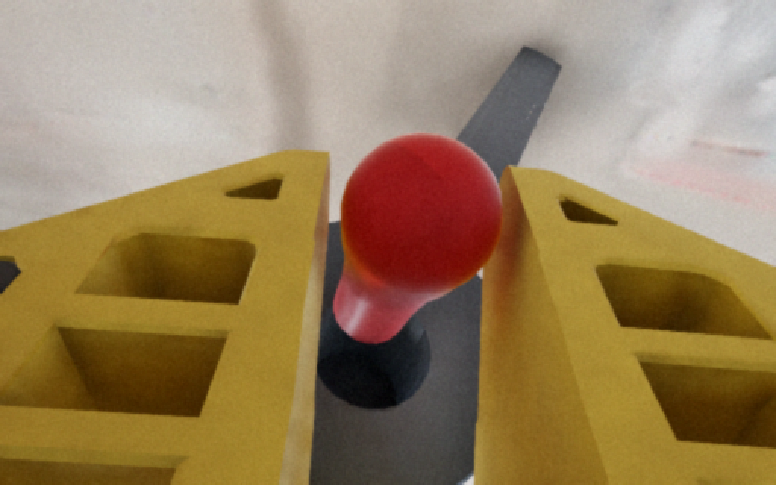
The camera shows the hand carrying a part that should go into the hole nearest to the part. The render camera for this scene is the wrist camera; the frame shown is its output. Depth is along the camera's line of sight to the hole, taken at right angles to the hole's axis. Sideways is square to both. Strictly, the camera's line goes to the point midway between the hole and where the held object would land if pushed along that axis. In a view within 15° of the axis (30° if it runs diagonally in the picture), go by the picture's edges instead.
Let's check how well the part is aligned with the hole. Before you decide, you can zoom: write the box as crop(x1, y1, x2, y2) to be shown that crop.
crop(110, 0, 580, 470)
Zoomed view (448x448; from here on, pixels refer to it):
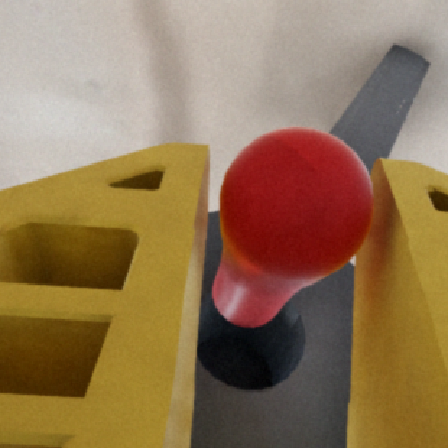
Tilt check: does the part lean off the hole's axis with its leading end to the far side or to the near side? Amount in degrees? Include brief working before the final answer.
If it were straight, the part would be seen about 26° from end-on
It's seen about 18° from end-on
Its back end leans 26 - 18 = 8° to the near side, so its leading end points to the far side
=> far side, 8°
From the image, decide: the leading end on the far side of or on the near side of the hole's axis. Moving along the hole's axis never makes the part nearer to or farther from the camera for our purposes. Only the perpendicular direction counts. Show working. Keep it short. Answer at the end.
Leading end at [247, 293], hole at [249, 333]
Gap along the axis ≈ 5.5 mm
Pushed straight in, it lands at [241, 308]
Its miss has a component of 19.3 px to the far side
Scale that way ≈ 6.06 px/mm
Offset = 19.3 / 6.06 = 3.2 mm
=> far side
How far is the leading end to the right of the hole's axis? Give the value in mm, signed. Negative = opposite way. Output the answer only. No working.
-2.6
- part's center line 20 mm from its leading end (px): [272, 247]
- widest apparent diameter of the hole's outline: 116 px
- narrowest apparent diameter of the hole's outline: 107 px
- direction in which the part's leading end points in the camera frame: [-0.17, 0.36, 0.92]
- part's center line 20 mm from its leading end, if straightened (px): [275, 225]
